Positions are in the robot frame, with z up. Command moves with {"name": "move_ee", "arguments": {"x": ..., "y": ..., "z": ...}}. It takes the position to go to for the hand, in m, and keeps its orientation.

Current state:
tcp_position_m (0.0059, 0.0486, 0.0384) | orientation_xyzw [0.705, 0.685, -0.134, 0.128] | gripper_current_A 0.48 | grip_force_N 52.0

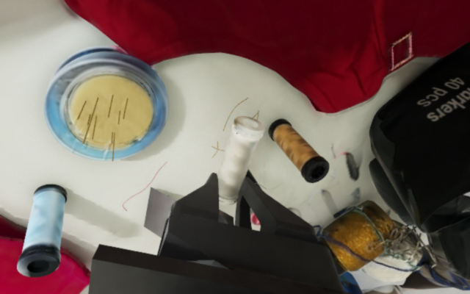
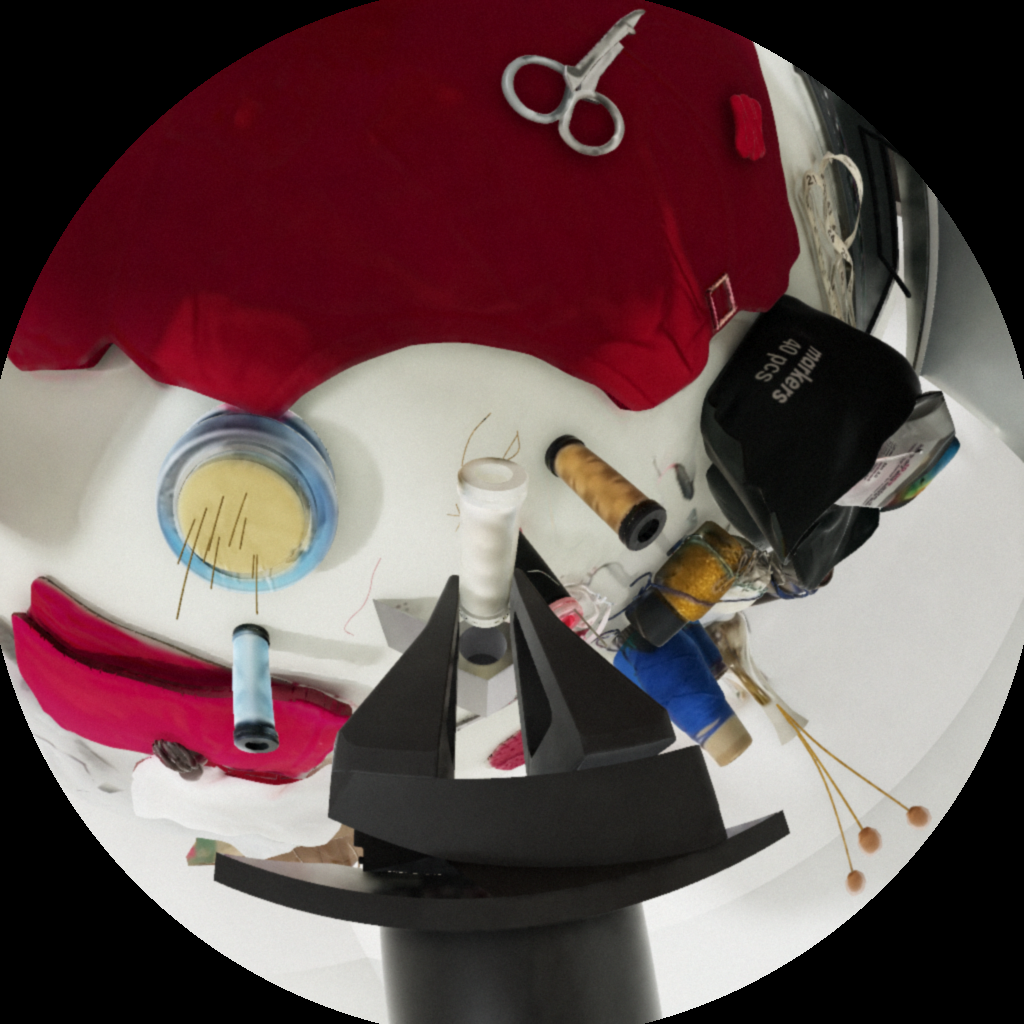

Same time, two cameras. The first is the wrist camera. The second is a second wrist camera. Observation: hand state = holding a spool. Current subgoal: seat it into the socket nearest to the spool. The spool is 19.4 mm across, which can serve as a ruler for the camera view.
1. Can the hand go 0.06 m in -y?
{"name": "move_ee", "arguments": {"x": 0.0059, "y": -0.0114, "z": 0.0384}}
